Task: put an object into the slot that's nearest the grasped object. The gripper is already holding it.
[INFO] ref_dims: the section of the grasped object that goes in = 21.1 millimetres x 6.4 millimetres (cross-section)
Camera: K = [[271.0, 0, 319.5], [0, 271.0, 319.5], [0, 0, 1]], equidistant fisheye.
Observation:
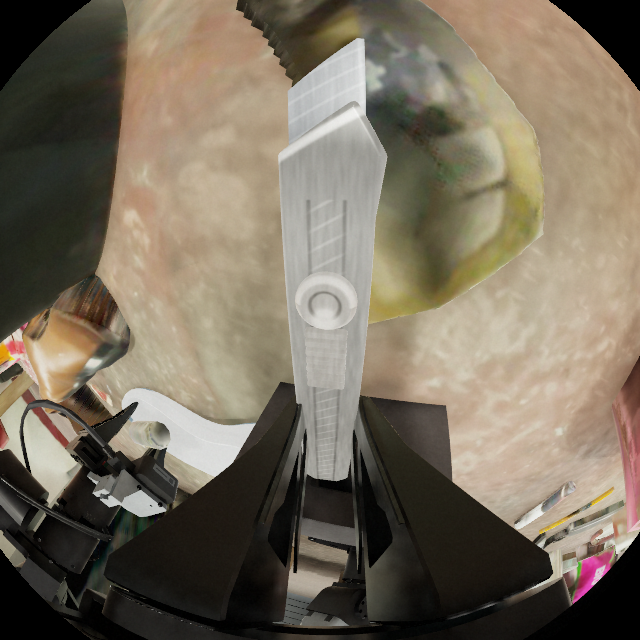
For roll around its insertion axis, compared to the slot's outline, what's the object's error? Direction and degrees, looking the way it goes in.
Counterclockwise 6°
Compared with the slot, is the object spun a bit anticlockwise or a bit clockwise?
anticlockwise
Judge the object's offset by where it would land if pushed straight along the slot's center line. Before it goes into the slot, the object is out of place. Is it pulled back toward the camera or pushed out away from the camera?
Pushed out
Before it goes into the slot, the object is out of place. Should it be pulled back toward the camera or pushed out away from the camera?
Pulled back
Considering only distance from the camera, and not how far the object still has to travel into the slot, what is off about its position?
It is too far from the camera
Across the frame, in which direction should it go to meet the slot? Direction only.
right
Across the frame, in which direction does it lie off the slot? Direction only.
left
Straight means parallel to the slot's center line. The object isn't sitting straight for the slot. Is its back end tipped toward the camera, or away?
Toward
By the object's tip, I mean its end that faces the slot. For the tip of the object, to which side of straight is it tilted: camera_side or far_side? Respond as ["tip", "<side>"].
["tip", "far_side"]
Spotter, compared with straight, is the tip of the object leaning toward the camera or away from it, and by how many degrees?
Away from the camera, 4°
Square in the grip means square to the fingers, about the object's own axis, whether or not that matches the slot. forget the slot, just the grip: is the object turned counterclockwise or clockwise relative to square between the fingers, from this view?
clockwise
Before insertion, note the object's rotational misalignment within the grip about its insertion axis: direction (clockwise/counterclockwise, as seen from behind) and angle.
Clockwise, 8°
